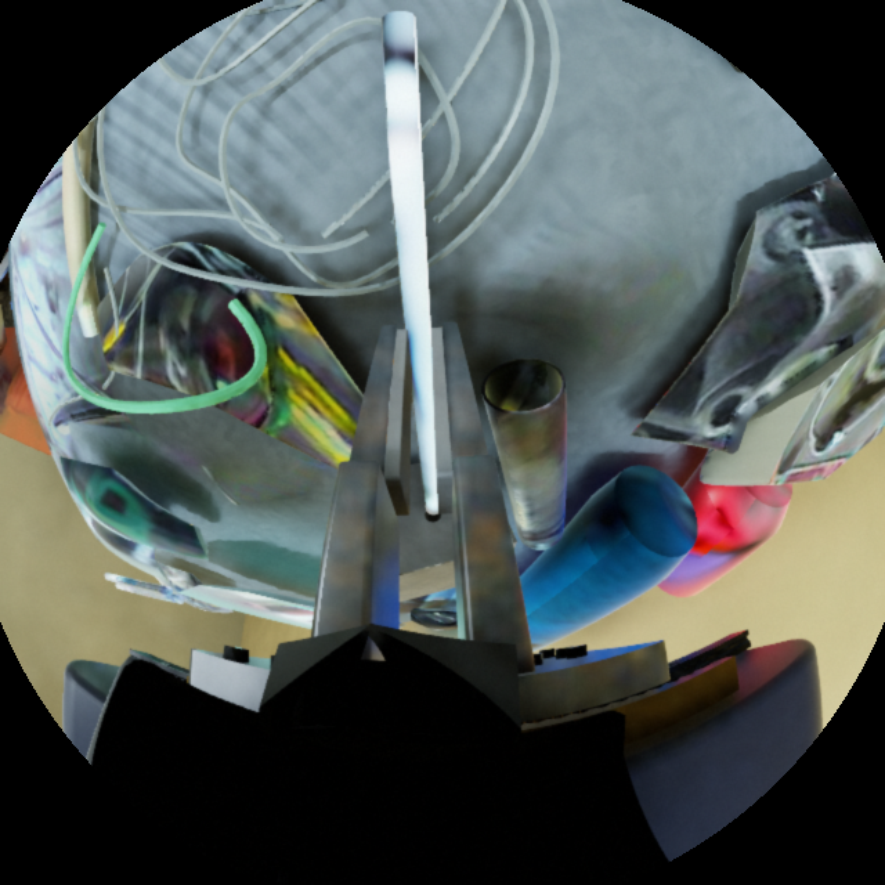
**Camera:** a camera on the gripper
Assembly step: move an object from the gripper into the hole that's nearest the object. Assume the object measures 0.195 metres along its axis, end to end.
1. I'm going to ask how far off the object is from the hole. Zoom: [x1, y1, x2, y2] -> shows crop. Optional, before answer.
[340, 430, 480, 570]
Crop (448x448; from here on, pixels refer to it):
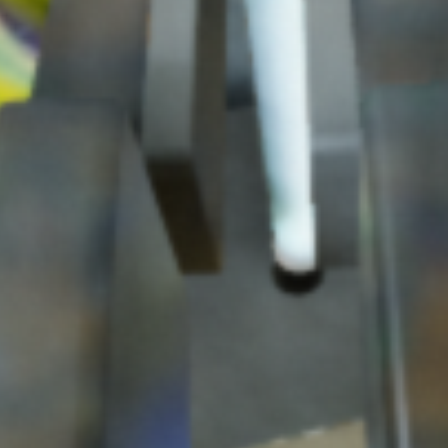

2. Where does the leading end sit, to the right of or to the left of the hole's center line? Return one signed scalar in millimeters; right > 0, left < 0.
0.5

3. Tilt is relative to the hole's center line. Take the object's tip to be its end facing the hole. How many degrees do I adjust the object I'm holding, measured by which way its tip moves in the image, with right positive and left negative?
-1.6°

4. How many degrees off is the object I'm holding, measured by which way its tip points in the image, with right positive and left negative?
1.6°

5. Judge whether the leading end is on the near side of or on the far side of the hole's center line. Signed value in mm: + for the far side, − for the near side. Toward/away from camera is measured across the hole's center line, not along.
3.2

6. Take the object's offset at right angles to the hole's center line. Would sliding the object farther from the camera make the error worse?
Yes

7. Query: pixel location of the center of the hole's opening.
(297, 272)

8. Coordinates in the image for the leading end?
(299, 253)

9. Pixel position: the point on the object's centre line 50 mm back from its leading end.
(280, 46)

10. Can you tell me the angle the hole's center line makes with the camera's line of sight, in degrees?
29.9 degrees

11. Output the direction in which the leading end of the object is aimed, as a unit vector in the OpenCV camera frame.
[0.03, 0.68, 0.73]

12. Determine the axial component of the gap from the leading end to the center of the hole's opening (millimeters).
0.3 mm

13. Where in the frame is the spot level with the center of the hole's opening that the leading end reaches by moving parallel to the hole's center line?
(300, 254)
